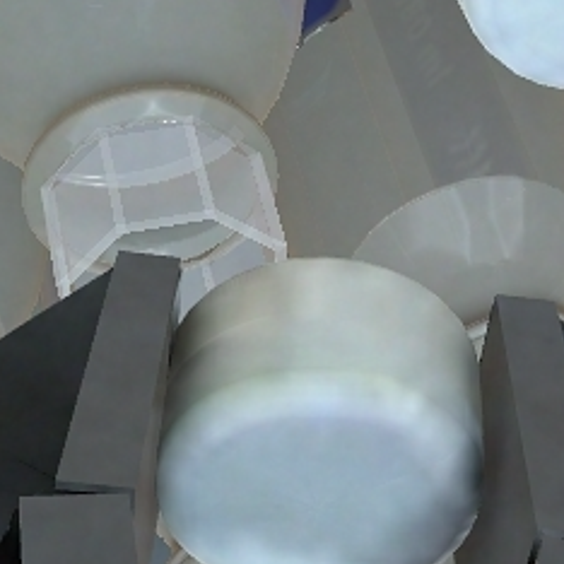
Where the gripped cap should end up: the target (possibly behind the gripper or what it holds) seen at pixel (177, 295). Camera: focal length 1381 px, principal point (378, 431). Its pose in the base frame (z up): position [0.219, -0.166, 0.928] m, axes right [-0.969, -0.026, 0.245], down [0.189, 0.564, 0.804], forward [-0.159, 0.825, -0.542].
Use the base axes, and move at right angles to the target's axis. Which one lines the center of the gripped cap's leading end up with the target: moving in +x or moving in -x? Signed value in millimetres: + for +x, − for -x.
12.8

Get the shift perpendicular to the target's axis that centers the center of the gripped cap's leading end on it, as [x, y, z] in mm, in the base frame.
[12.8, 3.2, 0.0]

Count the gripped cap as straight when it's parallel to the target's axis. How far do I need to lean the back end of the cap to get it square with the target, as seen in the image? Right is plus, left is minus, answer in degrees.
13.1°

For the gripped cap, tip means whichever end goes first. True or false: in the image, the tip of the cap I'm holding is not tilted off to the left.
True

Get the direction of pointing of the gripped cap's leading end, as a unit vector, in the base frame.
[-0.24, 0.16, -0.96]

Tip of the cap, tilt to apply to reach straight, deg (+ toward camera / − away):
11.1°

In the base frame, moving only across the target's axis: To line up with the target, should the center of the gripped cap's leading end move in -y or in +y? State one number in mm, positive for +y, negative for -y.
3.2

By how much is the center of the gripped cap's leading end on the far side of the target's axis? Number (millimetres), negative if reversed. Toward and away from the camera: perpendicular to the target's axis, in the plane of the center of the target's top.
-1.9

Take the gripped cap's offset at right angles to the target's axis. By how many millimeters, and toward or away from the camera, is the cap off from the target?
1.9 mm toward the camera.
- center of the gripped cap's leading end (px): (323, 375)
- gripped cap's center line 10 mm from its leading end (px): (320, 446)
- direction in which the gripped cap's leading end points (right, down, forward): [0.00, -0.72, 0.69]
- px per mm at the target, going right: 9.1
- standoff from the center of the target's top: 16.8 mm
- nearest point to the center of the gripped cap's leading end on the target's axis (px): (203, 416)
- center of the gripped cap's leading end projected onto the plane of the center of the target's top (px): (289, 256)
